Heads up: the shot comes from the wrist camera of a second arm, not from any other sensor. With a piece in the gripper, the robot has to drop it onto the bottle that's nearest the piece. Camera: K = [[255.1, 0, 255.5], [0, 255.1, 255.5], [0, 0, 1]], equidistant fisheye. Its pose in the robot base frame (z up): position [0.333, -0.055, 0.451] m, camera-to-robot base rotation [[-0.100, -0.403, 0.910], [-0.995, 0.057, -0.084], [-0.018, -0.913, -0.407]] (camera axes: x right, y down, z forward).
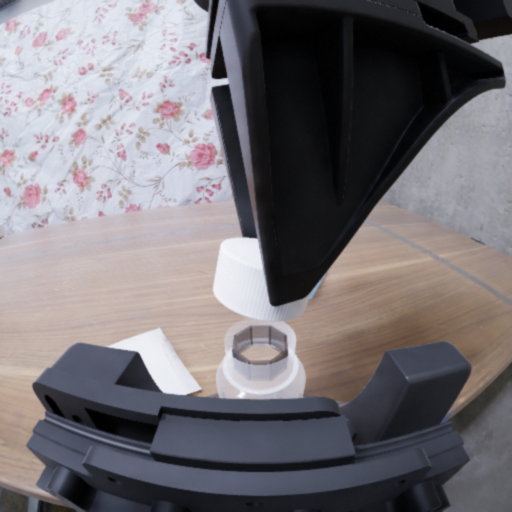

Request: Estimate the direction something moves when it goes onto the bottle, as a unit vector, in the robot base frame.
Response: [0.00, 0.00, -1.00]
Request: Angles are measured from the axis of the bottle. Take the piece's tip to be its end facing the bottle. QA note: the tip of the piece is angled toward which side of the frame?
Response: Left
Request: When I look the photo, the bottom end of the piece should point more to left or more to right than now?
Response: right
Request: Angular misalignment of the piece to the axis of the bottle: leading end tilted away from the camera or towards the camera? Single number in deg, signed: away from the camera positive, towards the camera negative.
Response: -6
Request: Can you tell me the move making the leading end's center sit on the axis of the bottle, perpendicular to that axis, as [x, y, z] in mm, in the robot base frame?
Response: [0.1, 0.1, 0.0]
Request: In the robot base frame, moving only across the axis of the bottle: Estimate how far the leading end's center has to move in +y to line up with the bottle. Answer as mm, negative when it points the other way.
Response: 0.1
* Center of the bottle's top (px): (260,342)
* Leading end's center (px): (260,295)
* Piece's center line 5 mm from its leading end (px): (262,283)
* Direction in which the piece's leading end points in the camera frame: [-0.21, 0.93, 0.30]
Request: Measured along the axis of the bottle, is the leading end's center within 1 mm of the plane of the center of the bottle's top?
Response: No
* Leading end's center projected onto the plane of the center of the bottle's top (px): (260,342)
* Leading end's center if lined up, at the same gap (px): (259,295)
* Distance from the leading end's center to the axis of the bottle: 0.1 mm
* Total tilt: 14°
